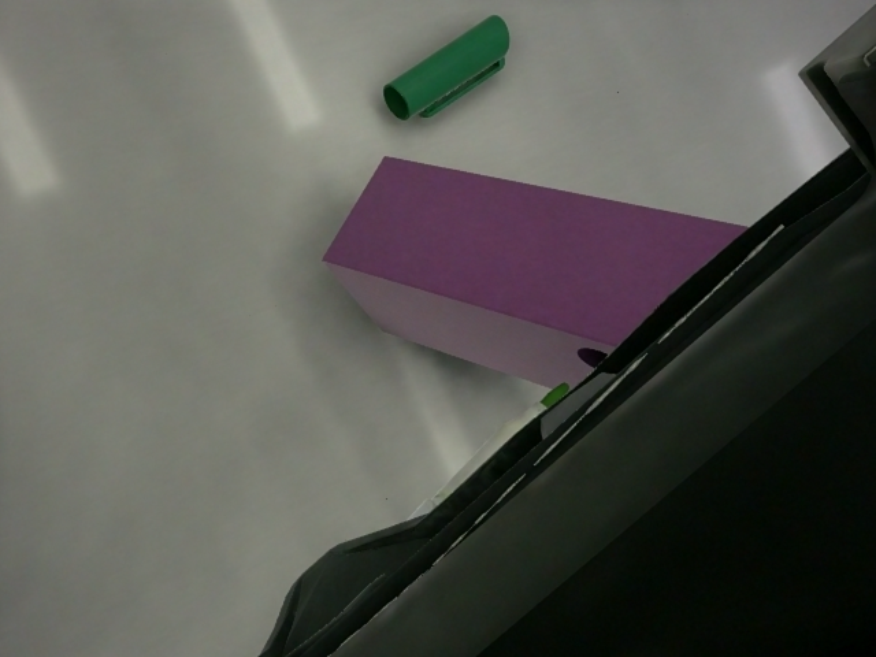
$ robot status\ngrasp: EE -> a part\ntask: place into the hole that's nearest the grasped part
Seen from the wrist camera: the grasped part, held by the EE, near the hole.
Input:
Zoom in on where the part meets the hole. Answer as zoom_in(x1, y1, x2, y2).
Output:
zoom_in(490, 290, 640, 440)
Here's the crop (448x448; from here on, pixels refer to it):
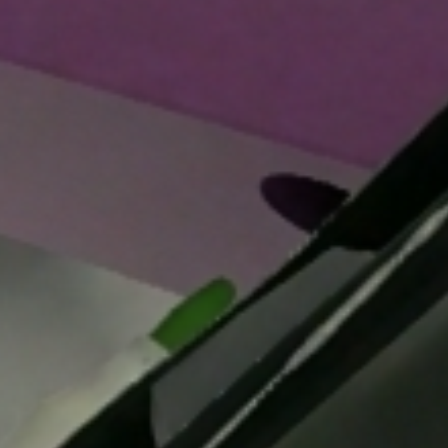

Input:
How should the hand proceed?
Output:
Swing the part's tail end 17 degrees right, pivoting on its leading end. Shift the part 4 mm right and 4 mm to the near side. Then push it straight in.

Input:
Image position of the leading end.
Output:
[230, 281]

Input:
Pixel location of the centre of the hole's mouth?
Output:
[332, 215]

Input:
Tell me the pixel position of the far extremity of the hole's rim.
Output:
[320, 239]

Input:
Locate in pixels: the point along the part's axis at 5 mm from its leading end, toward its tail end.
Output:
[182, 334]

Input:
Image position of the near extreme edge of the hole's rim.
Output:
[345, 189]

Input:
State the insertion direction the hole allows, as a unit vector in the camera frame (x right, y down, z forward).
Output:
[0.45, -0.84, 0.30]

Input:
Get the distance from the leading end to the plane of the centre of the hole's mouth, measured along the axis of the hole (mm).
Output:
6

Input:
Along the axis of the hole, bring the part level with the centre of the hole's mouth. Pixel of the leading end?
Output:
[264, 208]

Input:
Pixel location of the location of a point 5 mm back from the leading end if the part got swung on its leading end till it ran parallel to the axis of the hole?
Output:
[200, 346]

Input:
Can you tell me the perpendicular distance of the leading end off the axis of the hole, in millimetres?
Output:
6
